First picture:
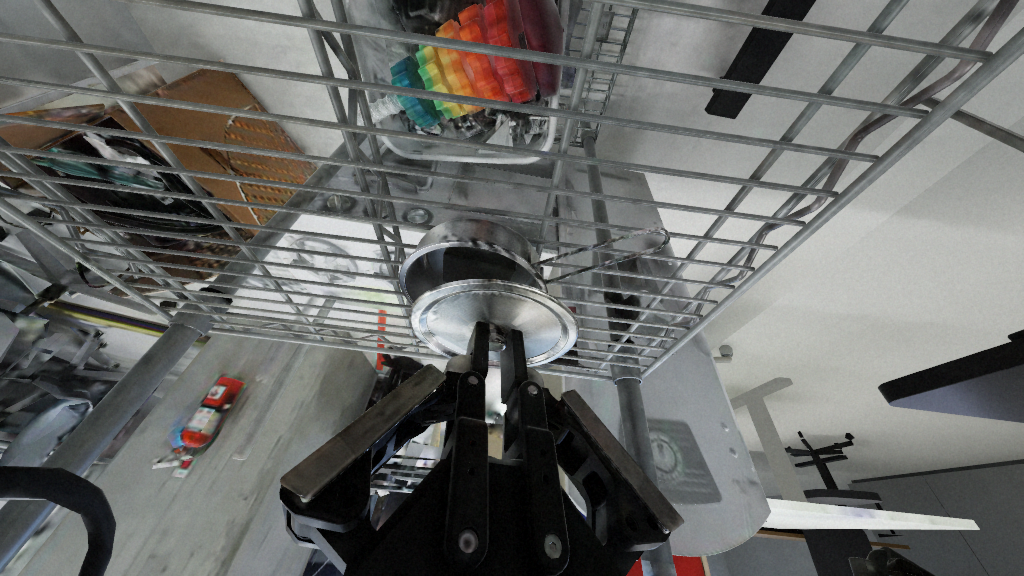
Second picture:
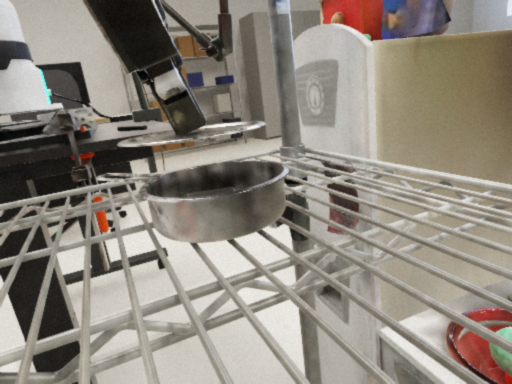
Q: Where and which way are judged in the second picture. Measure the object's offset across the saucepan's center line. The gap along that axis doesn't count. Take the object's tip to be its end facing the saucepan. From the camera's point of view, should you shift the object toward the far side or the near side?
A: The near side

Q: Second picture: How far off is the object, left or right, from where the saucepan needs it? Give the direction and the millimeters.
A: 9.4 mm left

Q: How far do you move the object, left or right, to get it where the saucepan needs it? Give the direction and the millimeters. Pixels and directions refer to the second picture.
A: 9.4 mm right
